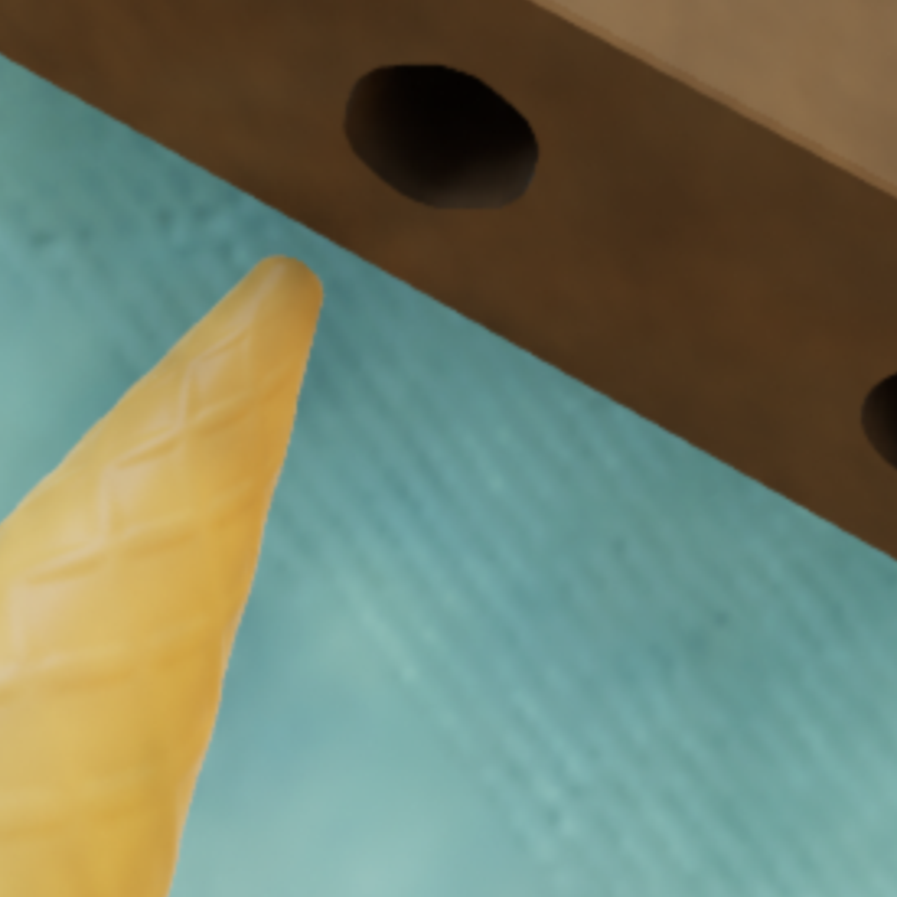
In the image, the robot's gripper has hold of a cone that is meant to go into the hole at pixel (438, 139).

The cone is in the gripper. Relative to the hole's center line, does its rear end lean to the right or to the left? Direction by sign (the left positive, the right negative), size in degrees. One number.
3

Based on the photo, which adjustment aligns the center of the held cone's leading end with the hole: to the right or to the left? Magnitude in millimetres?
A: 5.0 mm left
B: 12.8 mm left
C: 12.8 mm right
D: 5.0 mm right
D

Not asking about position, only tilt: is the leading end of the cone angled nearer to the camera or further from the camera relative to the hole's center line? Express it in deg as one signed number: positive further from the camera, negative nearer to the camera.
-15

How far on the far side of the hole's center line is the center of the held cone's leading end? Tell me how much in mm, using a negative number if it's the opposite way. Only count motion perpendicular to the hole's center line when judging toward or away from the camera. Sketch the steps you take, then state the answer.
Leading end at [299, 264], hole at [438, 139]
Gap along the axis ≈ 3.5 mm
Pushed straight in, it lands at [315, 233]
Its miss has a component of 137.4 px further from the camera
Scale that way ≈ 8.76 px/mm
Offset = 137.4 / 8.76 = 15.7 mm
Final answer: 15.7

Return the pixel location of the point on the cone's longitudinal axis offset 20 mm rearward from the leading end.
[175, 484]

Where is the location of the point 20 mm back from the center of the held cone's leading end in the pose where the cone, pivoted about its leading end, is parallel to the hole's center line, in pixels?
[198, 464]
